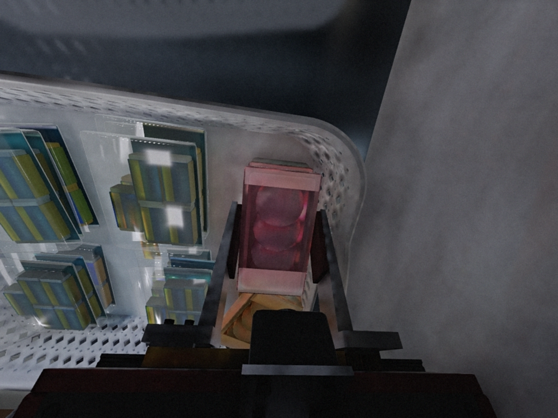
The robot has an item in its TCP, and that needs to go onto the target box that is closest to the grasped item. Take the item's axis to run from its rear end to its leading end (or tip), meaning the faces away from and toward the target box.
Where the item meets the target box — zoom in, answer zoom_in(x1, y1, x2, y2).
zoom_in(190, 120, 380, 310)
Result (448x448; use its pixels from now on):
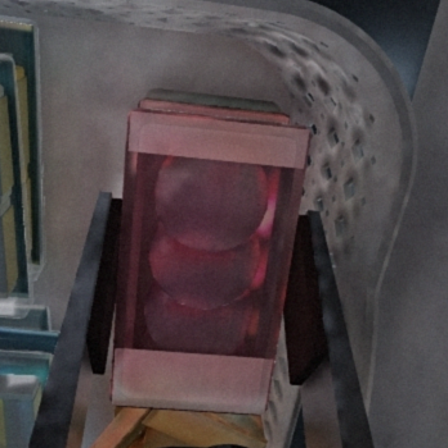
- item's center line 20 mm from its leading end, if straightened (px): (202, 286)
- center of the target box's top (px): (200, 231)
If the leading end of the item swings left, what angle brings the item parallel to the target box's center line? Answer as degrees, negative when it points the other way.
-1.3
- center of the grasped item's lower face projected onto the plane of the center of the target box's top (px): (201, 231)
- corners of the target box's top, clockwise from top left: (136, 96), (293, 114), (250, 336), (124, 327)
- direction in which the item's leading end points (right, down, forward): [-0.04, -0.25, 0.97]
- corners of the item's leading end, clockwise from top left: (139, 107), (292, 123), (254, 373), (121, 364)
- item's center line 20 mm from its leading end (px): (203, 274)
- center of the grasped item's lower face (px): (201, 251)
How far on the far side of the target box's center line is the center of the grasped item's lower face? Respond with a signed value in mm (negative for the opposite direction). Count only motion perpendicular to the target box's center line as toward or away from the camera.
-0.2
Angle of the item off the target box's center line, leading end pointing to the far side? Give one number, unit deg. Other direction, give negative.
11.1
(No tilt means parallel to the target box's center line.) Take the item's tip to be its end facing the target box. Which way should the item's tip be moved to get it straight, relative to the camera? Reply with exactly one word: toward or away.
toward
